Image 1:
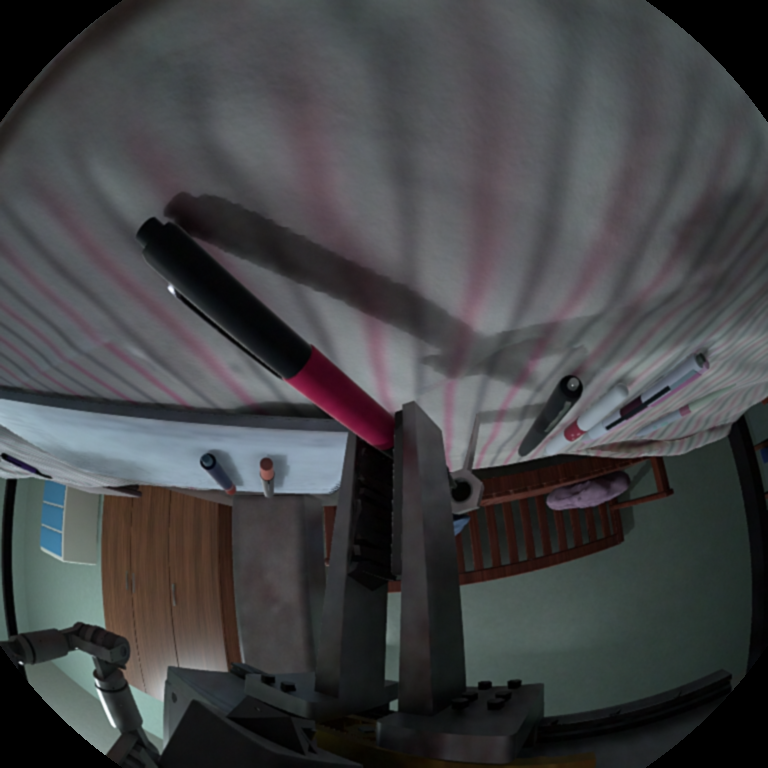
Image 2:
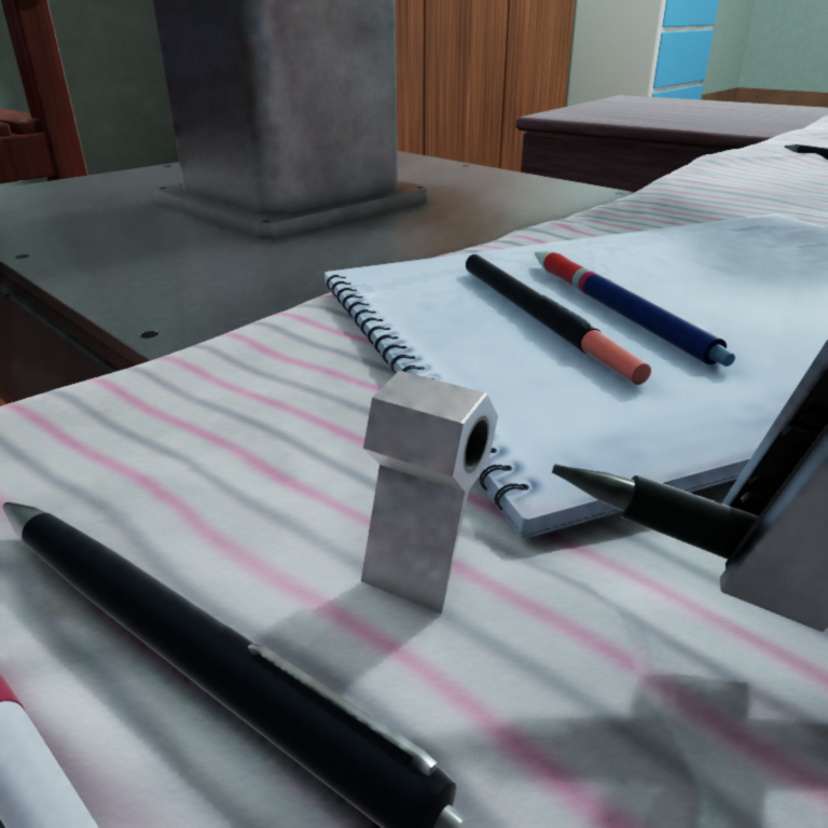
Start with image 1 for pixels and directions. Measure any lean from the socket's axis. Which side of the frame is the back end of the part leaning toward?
Left
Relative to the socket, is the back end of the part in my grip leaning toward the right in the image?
No
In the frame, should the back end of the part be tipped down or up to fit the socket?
down
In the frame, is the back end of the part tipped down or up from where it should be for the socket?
up
